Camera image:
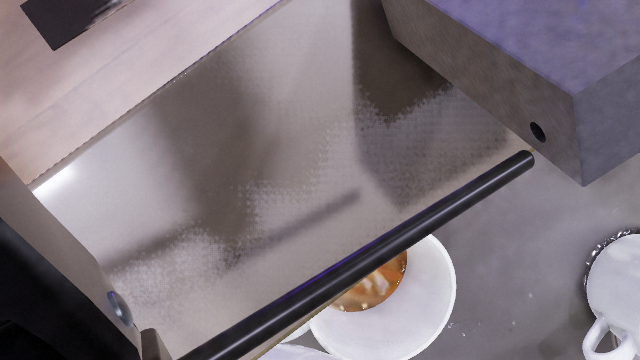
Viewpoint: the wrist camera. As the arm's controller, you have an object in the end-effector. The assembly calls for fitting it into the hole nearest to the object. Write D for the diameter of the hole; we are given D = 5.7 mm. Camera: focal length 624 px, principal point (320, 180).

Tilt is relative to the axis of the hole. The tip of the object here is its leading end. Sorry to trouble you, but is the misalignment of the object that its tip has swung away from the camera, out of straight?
Yes
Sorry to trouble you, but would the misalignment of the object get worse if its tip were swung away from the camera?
Yes
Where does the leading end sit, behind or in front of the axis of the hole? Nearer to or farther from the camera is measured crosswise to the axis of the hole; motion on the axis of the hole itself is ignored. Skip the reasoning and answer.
in front
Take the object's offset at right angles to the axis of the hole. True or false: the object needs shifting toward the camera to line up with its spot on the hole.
False
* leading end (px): (529, 157)
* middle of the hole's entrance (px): (537, 132)
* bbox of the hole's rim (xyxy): [530, 121, 545, 142]
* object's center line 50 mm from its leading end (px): (345, 273)
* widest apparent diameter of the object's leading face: 21 px
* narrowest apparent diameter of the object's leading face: 13 px
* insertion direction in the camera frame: [0.85, -0.52, 0.06]
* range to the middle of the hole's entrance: 15.6 cm
